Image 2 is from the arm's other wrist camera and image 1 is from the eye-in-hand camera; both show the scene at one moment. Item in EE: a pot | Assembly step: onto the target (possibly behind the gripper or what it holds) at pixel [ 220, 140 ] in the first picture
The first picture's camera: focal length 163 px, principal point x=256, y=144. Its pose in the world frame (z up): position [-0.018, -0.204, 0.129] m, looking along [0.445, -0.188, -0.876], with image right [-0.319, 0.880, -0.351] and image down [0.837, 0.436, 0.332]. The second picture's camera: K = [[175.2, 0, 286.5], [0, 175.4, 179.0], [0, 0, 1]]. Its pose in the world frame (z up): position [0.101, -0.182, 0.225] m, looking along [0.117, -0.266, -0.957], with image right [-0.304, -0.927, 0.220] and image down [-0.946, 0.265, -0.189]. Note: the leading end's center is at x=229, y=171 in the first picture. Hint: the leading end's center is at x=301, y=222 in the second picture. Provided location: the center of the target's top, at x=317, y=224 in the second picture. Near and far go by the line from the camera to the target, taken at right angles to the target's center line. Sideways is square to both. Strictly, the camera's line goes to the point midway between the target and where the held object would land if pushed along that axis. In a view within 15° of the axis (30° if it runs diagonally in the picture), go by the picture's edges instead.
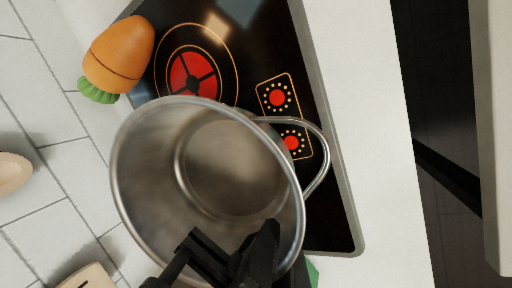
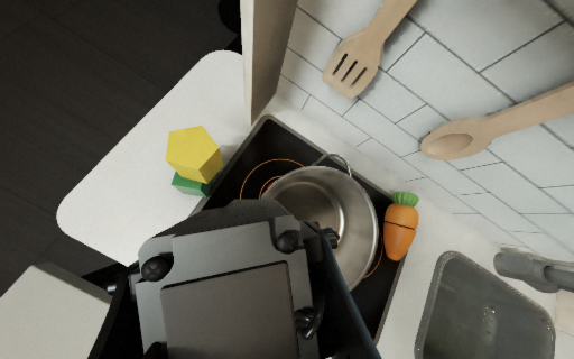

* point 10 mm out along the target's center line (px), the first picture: x=214, y=144
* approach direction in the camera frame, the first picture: [0.35, -0.33, 0.88]
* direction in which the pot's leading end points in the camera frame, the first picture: [0.25, -0.24, 0.94]
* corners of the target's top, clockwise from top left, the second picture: x=268, y=116, x=415, y=215, x=372, y=344, x=181, y=236
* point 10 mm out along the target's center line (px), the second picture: x=320, y=224
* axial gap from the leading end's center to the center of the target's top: 18.6 mm
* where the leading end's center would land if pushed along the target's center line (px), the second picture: x=297, y=221
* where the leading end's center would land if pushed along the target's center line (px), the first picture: x=239, y=161

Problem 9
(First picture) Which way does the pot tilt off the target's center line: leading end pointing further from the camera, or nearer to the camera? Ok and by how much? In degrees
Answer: 8.6 degrees further

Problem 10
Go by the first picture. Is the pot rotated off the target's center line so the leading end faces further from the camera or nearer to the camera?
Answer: further

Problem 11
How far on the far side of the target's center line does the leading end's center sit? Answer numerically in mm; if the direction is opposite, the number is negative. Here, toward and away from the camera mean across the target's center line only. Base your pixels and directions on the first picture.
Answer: -2.6

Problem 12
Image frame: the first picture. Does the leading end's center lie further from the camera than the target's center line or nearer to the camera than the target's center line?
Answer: nearer

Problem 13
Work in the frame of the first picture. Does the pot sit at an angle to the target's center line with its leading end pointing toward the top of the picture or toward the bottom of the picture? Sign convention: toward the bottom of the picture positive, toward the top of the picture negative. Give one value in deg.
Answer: 0.9
